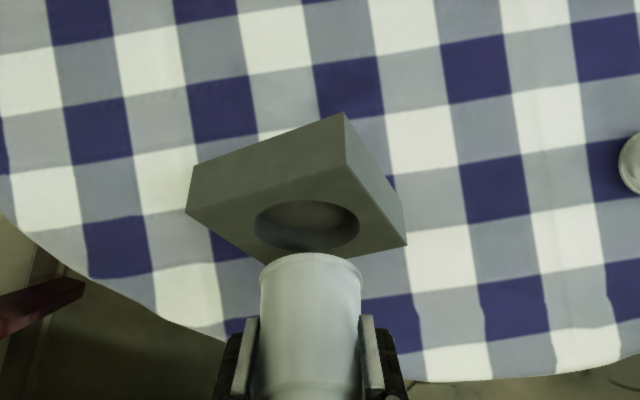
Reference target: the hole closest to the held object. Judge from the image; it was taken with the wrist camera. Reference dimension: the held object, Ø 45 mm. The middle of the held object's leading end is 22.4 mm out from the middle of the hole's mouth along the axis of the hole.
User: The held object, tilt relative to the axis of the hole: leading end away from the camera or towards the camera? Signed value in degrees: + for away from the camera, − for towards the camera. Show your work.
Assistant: If it were straight, the held object would be seen about 69° from end-on
It's seen about 59° from end-on
Its rear end leans 69 - 59 = 10° towards the camera, so its leading end points away from the camera
Answer: 10
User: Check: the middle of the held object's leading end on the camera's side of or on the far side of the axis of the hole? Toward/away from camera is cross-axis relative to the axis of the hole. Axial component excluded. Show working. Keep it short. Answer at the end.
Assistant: Leading end at [310, 281], hole at [306, 228]
Gap along the axis ≈ 22.4 mm
Pushed straight in, it lands at [310, 236]
Its miss has a component of 7.6 px away from the camera
Scale that way ≈ 1.03 px/mm
Offset = 7.6 / 1.03 = 7.4 mm
Answer: Far side
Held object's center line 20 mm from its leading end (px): [310, 324]
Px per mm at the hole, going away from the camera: 1.1
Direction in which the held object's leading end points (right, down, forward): [-0.01, -0.74, 0.67]
